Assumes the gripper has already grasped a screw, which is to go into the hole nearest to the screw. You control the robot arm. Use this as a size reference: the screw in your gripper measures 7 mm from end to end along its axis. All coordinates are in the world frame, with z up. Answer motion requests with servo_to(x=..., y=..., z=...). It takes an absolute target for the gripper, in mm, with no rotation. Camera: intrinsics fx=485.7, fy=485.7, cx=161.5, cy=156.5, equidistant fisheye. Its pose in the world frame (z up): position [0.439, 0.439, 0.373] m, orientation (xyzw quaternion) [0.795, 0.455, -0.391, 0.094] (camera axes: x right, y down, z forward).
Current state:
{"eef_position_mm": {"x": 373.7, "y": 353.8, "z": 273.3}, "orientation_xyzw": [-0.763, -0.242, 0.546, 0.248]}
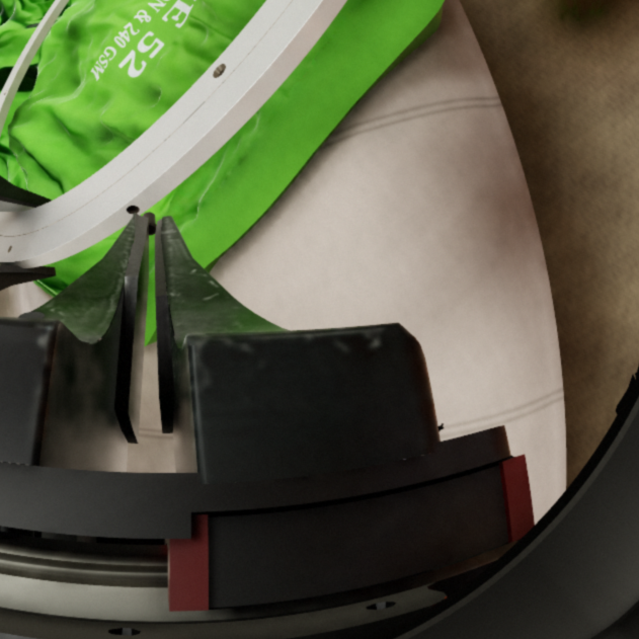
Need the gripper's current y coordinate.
353.8 mm
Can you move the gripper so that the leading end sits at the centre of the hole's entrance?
servo_to(x=367.7, y=348.4, z=273.8)
